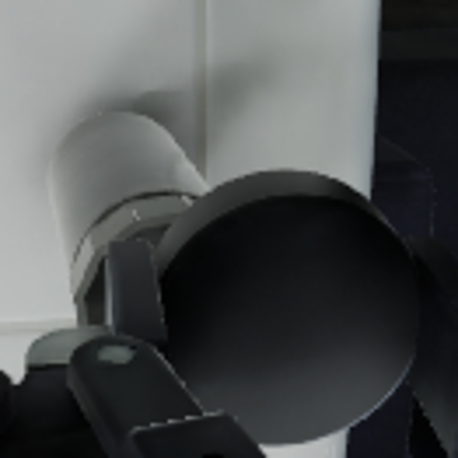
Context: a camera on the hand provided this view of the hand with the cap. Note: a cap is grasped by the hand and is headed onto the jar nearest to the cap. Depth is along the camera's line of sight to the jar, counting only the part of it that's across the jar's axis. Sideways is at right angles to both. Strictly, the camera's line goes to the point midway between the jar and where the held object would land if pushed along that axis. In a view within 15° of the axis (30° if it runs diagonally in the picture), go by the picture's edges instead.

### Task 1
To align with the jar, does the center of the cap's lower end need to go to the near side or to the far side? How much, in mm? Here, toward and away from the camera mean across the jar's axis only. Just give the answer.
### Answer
6.4 mm to the far side
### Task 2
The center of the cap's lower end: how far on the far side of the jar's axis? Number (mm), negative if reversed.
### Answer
-6.4
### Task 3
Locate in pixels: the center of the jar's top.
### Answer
[173, 306]
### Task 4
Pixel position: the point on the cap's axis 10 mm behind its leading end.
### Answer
[287, 323]
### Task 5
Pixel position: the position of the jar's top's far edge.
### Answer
[215, 380]
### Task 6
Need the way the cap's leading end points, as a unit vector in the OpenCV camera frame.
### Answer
[0.04, -0.44, 0.90]
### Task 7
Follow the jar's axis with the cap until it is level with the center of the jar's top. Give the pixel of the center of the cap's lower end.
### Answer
[236, 236]
